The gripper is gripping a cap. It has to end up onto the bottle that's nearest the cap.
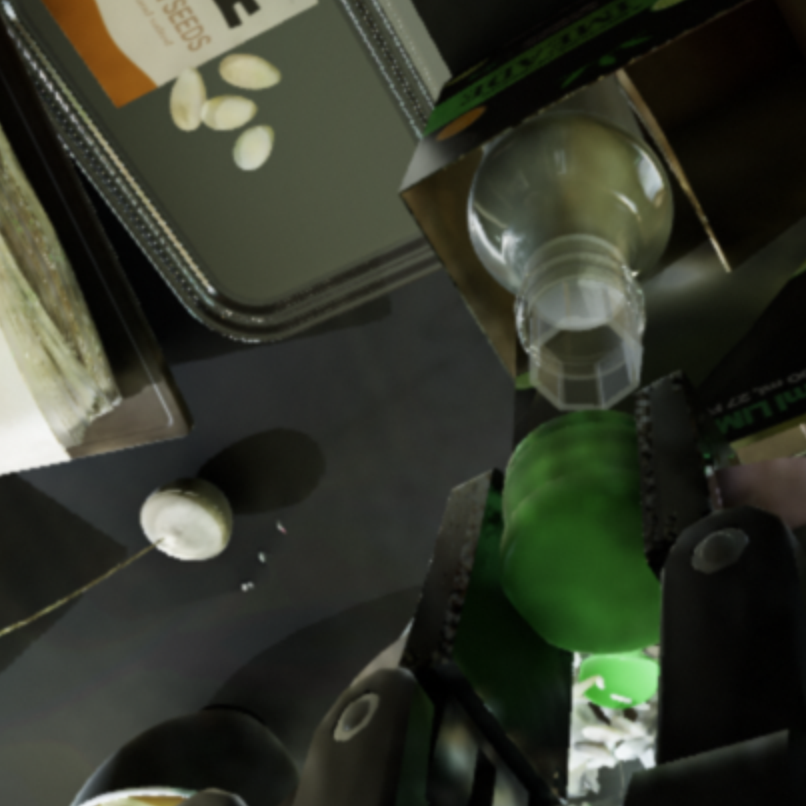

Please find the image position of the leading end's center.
(595, 485)

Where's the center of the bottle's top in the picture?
(585, 365)

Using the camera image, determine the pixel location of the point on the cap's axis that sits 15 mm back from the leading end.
(604, 566)

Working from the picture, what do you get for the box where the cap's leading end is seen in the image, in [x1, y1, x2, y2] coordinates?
[505, 408, 687, 555]

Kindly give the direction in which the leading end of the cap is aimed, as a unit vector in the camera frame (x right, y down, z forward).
[0.02, -0.38, 0.92]

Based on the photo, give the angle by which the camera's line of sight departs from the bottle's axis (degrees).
33°

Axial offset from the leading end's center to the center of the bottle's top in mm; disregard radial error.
30.2 mm

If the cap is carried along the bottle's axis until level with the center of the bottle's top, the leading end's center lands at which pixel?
(583, 365)

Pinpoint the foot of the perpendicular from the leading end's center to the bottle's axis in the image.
(598, 485)

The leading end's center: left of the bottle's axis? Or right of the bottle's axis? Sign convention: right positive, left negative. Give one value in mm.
-0.4

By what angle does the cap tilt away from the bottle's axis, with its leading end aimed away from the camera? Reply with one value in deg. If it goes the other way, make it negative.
2

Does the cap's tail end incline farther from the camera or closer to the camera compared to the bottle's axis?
closer

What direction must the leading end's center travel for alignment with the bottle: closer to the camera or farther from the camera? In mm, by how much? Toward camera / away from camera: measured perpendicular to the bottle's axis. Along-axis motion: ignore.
farther, 0.1 mm

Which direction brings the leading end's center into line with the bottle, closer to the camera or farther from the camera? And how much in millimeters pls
farther, 0.1 mm
